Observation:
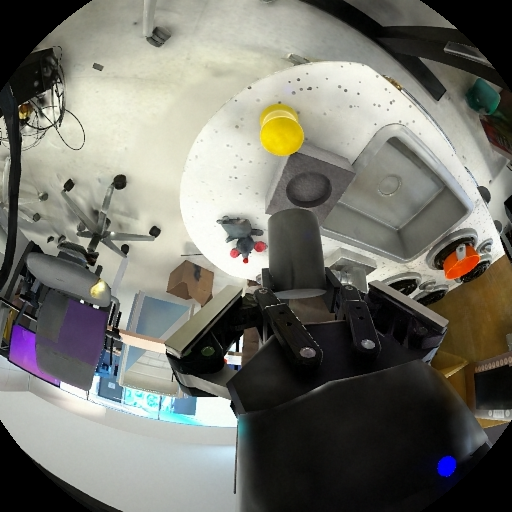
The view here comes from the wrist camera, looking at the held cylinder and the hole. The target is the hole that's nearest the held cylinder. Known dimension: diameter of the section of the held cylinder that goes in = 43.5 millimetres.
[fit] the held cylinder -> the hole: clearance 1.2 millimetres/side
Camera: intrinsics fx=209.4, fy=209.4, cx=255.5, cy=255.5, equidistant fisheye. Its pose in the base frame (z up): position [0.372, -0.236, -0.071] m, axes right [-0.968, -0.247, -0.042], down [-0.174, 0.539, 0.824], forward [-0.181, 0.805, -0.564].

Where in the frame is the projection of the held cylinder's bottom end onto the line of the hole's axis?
[315, 219]
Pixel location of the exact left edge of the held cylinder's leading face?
[267, 225]
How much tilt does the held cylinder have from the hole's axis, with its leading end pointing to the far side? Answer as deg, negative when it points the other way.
-14
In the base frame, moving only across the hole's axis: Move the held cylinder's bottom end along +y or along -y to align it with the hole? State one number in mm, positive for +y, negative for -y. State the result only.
-8.6
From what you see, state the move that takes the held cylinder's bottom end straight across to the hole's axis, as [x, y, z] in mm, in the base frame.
[-17.4, -8.6, 0.0]
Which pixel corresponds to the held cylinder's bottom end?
[292, 221]
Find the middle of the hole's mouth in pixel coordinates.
[309, 190]
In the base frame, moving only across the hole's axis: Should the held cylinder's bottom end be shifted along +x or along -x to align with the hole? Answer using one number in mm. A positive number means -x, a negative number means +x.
17.4
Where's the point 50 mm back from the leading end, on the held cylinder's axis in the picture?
[297, 279]
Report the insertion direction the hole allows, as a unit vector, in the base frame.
[0.00, 0.00, -1.00]
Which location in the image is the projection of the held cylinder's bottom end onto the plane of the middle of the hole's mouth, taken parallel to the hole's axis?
[289, 192]
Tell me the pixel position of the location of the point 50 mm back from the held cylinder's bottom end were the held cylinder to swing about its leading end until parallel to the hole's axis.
[297, 273]
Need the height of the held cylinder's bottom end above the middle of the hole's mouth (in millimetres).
39.8 mm
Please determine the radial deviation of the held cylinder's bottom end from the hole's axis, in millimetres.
19.4 mm
